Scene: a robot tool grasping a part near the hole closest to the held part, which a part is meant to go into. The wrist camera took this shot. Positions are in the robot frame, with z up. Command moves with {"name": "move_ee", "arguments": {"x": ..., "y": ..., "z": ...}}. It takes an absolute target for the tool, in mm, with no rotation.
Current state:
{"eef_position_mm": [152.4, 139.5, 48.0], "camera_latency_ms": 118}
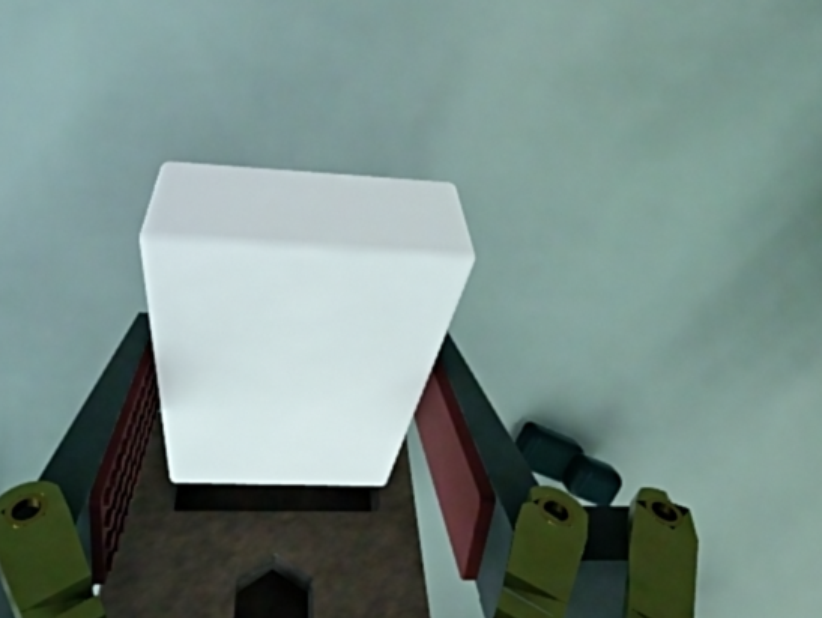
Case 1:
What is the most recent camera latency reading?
118 ms
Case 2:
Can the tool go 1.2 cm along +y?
{"name": "move_ee", "arguments": {"x": 152.4, "y": 151.5, "z": 48.0}}
